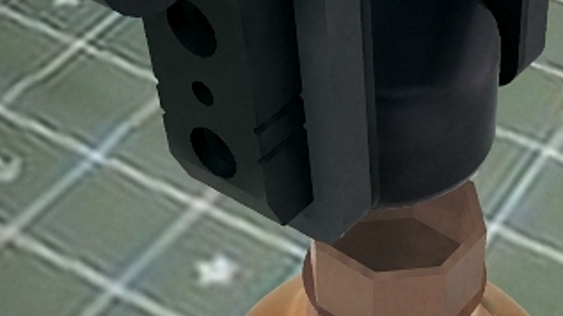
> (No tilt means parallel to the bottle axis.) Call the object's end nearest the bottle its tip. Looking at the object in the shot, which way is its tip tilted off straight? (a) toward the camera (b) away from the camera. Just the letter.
a
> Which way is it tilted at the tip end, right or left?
right
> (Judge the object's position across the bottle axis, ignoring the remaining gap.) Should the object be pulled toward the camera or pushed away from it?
pulled
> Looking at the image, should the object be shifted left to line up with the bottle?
No
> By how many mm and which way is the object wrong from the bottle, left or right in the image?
2.7 mm left
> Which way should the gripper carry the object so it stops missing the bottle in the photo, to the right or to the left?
It should carry it to the right.
